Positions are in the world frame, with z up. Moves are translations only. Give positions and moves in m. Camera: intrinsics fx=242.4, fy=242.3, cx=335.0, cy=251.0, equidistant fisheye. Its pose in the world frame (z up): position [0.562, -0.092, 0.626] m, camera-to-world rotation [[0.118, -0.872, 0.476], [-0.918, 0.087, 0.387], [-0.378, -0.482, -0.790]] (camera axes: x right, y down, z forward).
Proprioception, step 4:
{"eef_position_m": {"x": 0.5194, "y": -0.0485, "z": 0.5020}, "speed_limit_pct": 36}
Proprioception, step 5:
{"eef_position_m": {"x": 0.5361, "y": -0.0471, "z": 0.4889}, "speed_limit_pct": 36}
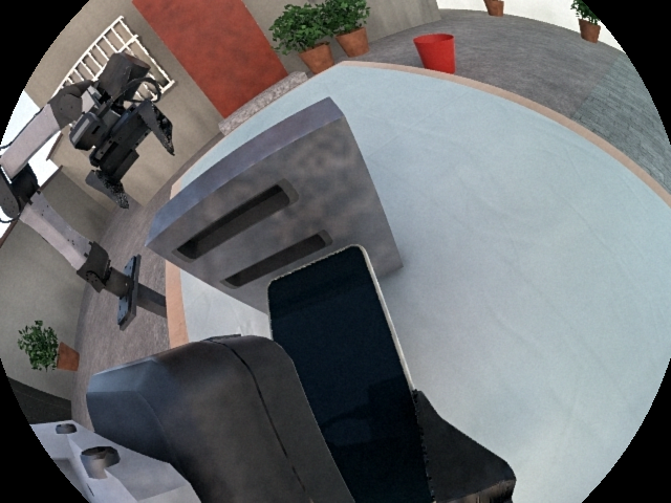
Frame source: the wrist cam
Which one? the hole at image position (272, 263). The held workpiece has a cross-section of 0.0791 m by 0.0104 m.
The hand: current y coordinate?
-0.0471
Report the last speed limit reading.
36%
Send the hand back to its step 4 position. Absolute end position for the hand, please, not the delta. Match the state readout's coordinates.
{"x": 0.5194, "y": -0.0485, "z": 0.5020}
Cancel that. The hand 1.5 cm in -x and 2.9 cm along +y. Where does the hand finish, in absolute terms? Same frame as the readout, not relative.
{"x": 0.5211, "y": -0.0181, "z": 0.4889}
